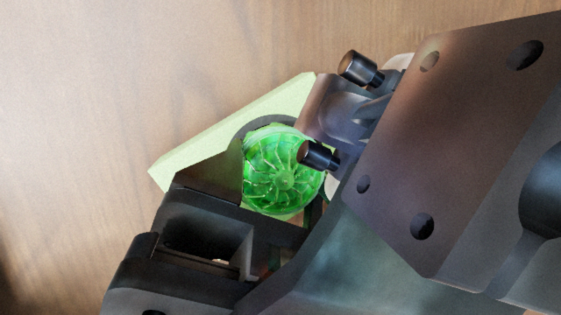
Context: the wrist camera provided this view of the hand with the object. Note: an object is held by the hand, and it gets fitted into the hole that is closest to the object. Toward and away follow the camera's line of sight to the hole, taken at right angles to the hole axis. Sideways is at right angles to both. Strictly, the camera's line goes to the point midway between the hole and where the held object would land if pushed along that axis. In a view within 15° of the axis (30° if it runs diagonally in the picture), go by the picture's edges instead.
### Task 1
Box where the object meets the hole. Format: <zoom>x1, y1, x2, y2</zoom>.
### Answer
<zoom>200, 70, 370, 240</zoom>
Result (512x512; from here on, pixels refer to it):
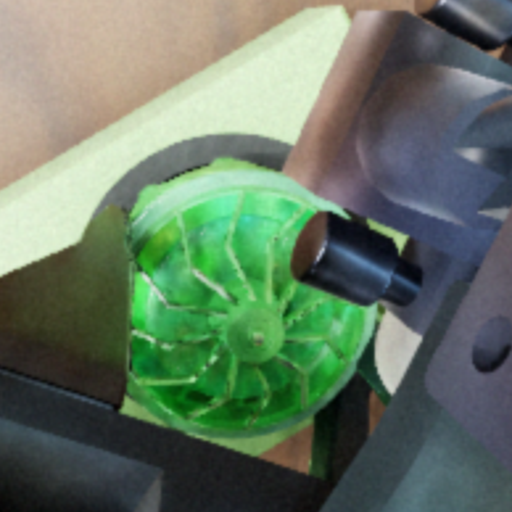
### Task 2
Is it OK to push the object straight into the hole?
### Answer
No. Shift the object 3.0 mm away from the camera. Then push it straight in.
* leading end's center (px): (224, 277)
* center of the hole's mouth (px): (229, 286)
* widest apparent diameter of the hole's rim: 251 px
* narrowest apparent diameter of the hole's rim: 236 px
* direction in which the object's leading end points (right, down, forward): [-0.17, -0.27, 0.95]
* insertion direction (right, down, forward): [-0.16, -0.27, 0.95]
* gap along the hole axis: 2.1 mm
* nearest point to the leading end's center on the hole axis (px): (230, 289)
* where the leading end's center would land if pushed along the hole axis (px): (223, 274)
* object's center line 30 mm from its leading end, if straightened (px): (248, 328)
